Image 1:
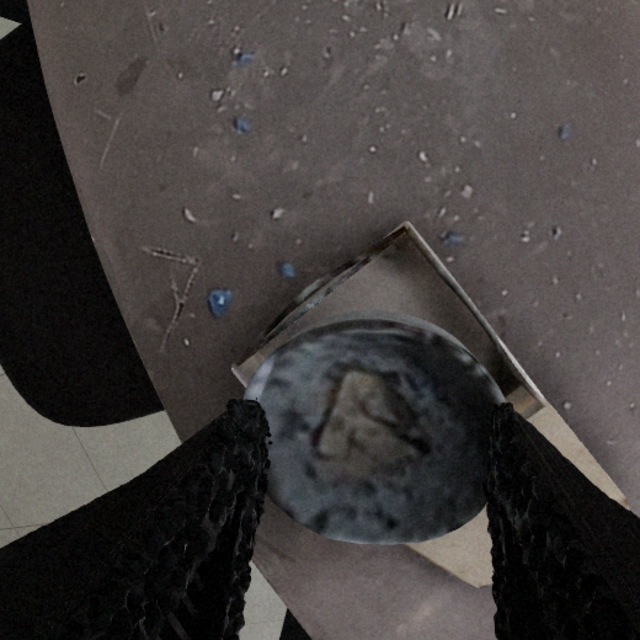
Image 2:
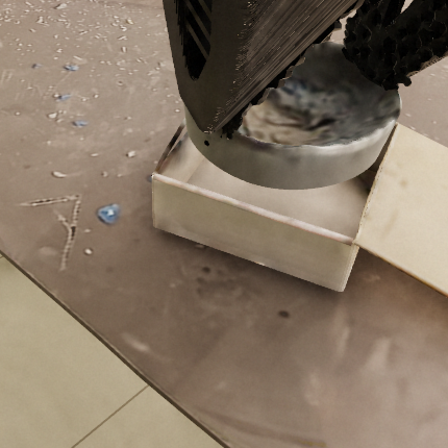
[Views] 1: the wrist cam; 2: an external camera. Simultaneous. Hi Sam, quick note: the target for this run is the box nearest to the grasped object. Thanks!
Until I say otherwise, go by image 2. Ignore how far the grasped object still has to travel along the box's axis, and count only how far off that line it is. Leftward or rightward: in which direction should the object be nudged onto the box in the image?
Rightward
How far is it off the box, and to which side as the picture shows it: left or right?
0.9 mm to the left
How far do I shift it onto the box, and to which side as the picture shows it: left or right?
0.9 mm to the right
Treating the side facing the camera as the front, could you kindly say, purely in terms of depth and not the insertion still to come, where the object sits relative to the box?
In front of it
